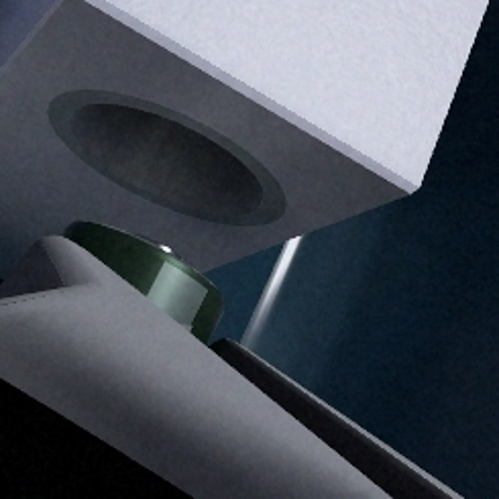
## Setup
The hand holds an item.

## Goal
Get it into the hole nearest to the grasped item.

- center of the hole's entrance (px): (166, 162)
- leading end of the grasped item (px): (157, 246)
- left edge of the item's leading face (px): (84, 208)
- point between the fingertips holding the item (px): (100, 357)
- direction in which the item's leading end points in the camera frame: [0.43, -0.86, 0.26]
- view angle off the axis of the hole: 69°
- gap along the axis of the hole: 6.6 mm
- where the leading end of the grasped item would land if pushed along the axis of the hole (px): (189, 174)
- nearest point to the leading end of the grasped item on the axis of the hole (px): (133, 234)
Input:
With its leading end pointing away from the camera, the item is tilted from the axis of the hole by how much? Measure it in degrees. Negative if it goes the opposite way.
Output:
-4
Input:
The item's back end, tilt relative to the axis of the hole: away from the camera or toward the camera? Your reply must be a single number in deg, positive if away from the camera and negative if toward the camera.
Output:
+4
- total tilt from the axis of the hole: 6°
